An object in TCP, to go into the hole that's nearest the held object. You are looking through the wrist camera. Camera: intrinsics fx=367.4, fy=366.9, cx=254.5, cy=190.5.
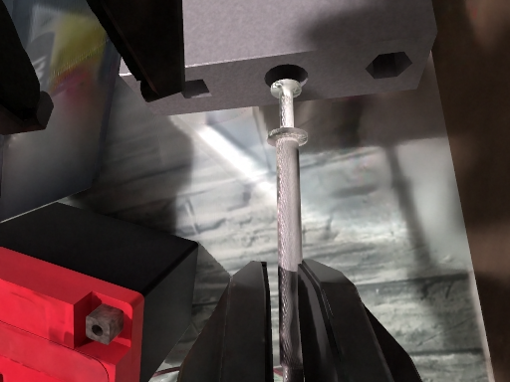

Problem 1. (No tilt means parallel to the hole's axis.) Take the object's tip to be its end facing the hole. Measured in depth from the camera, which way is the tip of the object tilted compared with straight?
Toward the camera
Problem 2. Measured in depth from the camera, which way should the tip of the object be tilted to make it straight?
Away from the camera
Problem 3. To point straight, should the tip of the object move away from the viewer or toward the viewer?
away
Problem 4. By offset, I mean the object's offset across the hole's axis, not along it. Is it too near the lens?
No
